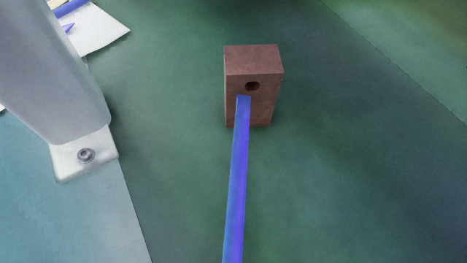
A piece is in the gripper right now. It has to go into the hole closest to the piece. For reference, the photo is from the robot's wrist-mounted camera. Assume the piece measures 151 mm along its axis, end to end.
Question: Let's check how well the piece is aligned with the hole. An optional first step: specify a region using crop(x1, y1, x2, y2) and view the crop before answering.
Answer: crop(200, 60, 300, 160)
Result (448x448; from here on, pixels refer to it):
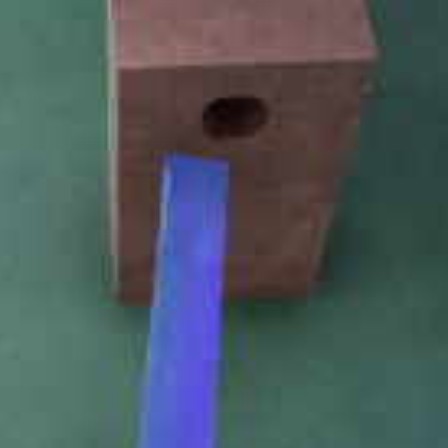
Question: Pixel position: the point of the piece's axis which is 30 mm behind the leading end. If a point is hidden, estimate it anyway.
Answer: (182, 353)
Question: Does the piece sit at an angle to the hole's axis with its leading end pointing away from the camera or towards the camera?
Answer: Away
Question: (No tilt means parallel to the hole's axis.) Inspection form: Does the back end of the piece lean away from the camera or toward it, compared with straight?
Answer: The back end leans 2° toward the camera.
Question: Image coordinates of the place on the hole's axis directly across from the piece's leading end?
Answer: (240, 157)
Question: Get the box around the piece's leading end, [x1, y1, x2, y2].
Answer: [165, 151, 228, 167]
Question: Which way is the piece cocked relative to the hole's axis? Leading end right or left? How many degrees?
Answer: Right, 8°
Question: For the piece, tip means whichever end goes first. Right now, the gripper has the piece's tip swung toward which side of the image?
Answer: Right
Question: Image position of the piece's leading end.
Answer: (196, 159)
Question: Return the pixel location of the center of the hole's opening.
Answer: (234, 118)
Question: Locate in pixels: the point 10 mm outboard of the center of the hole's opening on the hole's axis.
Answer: (242, 175)
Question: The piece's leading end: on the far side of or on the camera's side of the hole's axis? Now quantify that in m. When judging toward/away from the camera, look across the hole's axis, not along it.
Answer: Camera's side, 0.0010 m
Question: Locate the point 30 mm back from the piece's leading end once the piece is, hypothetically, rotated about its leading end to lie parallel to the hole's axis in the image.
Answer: (220, 354)
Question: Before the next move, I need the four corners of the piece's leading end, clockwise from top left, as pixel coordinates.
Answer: (166, 151), (228, 161), (226, 167), (165, 157)
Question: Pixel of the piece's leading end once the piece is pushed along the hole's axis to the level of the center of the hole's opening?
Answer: (191, 119)
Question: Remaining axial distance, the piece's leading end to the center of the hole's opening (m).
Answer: 0.0070 m
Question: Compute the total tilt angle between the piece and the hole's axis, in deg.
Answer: 9°
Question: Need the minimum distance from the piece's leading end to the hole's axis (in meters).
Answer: 0.0059 m
